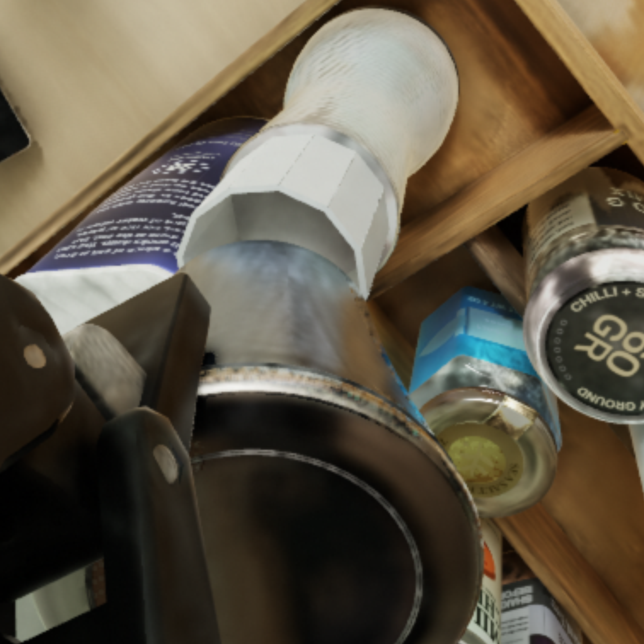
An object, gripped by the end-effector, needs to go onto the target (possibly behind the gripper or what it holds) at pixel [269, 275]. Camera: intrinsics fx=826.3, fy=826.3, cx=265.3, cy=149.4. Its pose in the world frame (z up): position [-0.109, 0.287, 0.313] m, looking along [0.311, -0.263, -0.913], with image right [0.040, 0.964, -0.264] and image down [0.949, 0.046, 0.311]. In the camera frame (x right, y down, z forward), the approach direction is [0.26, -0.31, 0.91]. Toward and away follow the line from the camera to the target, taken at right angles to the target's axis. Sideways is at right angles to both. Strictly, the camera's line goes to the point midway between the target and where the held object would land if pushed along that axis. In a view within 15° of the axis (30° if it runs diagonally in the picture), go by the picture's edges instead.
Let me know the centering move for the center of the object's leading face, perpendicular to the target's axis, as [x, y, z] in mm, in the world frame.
[-12.3, 0.7, 0.0]
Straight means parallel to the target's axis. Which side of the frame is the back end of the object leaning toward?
Right
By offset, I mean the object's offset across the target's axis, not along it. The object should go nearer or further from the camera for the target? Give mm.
Nearer, 11.2 mm.
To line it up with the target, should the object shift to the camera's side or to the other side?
the camera's side
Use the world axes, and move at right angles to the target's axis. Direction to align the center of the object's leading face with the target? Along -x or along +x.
-x
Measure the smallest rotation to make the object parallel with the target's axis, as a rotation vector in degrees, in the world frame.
[15, -1, 0]
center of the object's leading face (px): (260, 342)
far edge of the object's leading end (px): (216, 428)
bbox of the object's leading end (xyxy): [147, 239, 373, 436]
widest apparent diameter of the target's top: 194 px
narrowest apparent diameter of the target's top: 165 px
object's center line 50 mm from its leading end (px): (255, 523)
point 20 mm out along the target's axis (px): (242, 323)
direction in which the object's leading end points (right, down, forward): [0.01, -0.33, 0.94]
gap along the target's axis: 6.4 mm
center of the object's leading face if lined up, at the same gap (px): (261, 289)
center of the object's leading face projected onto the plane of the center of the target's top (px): (268, 326)
